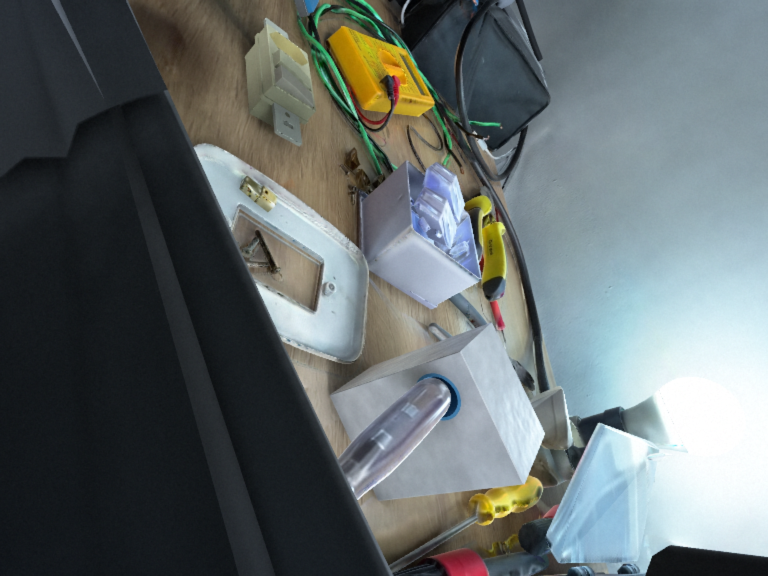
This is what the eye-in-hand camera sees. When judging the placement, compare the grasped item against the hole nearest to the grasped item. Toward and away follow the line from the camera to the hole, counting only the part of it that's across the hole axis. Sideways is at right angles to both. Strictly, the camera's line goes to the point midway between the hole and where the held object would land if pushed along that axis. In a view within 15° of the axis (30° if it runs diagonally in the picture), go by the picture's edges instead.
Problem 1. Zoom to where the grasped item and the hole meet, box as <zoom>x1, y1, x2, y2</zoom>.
<zoom>340, 350, 490, 500</zoom>
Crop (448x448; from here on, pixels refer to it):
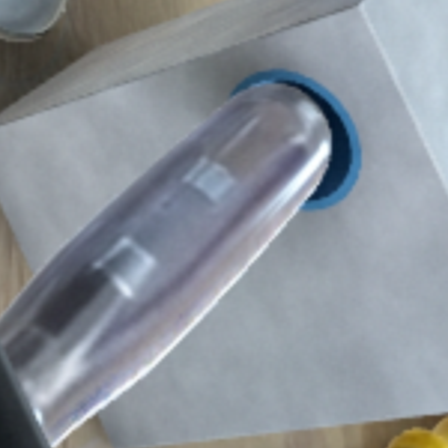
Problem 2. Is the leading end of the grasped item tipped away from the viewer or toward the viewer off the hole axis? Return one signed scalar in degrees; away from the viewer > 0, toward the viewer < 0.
+1
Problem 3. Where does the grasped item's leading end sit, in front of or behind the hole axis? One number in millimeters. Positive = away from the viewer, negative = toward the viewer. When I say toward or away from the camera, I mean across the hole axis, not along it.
-4.0
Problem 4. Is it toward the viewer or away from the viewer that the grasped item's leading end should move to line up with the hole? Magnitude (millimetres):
away, 4.0 mm
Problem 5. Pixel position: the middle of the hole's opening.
[290, 140]
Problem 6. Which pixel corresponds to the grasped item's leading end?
[287, 127]
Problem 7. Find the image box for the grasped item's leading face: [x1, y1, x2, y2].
[242, 79, 334, 174]
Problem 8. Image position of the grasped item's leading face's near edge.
[317, 97]
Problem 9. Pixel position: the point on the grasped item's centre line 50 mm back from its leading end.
[105, 306]
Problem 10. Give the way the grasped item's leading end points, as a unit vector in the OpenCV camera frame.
[0.52, -0.20, 0.83]
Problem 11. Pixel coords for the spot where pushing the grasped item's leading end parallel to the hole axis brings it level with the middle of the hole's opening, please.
[297, 117]
